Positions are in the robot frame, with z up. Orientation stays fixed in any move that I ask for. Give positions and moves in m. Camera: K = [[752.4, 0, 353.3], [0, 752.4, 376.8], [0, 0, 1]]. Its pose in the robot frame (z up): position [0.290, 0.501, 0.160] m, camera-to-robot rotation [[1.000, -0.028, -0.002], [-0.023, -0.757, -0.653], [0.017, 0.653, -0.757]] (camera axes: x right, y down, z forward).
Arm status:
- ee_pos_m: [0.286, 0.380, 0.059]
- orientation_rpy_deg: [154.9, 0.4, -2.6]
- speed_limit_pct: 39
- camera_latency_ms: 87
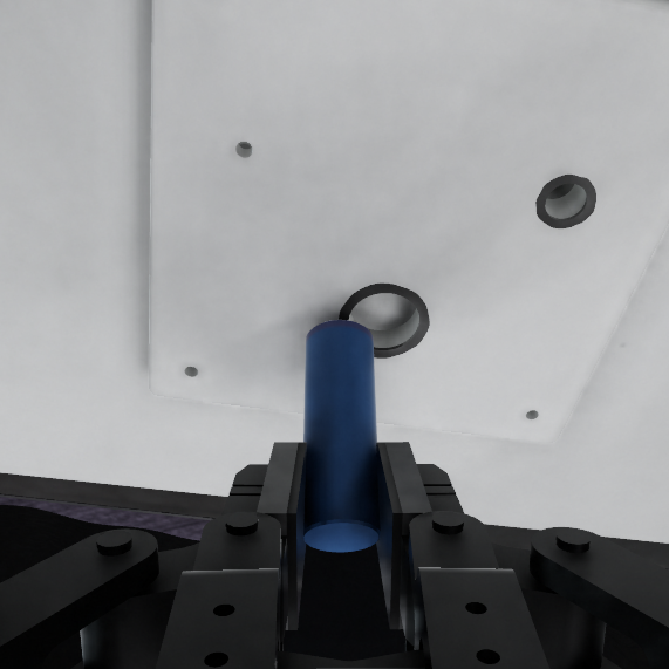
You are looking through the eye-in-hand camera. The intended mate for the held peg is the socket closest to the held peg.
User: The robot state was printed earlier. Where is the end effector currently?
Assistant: [0.286, 0.380, 0.059]

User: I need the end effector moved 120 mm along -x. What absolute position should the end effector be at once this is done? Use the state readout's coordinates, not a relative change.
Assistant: [0.166, 0.380, 0.059]
